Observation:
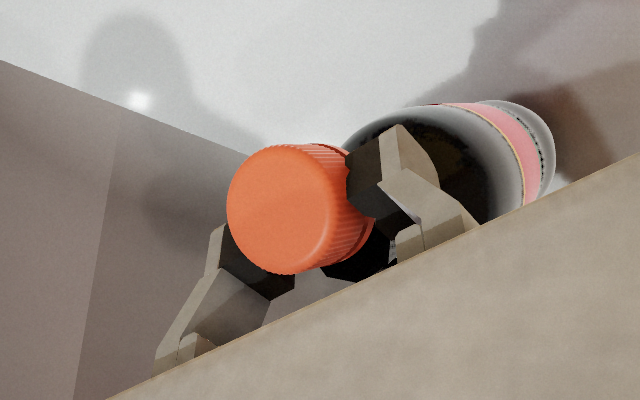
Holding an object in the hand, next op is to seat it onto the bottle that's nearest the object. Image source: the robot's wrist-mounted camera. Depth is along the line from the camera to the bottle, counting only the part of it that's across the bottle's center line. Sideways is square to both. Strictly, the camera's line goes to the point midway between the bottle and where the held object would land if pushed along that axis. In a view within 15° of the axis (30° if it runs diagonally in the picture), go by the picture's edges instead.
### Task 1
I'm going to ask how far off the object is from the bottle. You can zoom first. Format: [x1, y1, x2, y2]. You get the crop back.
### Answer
[190, 90, 460, 360]
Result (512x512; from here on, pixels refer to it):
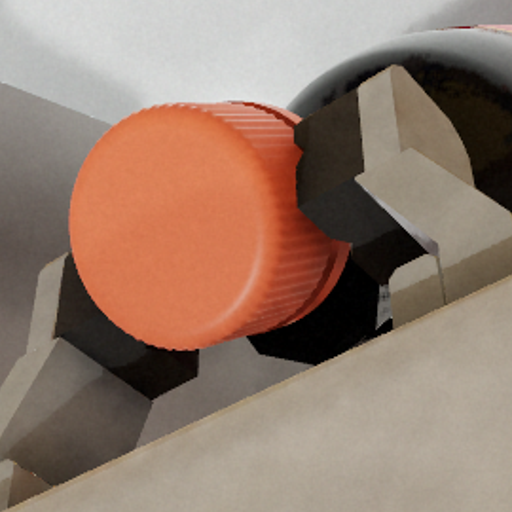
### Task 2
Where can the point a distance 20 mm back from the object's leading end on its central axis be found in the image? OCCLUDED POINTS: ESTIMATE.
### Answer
[170, 227]
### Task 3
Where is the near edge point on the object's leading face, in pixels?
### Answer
[345, 170]
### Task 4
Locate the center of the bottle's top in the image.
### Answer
[297, 277]
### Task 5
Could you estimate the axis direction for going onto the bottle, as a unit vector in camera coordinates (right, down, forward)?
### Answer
[0.43, -0.16, 0.89]
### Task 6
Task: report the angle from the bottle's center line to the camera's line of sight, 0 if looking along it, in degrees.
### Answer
26°
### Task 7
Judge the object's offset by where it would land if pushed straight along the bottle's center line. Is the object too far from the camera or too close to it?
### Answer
Too far from the camera, by 1.3 mm.
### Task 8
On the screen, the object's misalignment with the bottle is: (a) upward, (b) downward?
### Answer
(a) upward
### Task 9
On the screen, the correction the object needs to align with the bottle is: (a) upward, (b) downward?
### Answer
(b) downward
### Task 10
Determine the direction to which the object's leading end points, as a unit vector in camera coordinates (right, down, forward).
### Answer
[0.46, -0.06, 0.89]
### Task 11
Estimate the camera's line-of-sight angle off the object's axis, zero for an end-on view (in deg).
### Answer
28°
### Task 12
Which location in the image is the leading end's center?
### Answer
[248, 216]
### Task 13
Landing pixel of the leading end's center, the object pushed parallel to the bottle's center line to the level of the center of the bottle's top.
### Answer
[258, 212]
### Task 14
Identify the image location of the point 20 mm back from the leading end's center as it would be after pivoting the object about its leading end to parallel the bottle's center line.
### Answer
[176, 244]
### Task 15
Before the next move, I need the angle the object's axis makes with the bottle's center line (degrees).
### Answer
6°
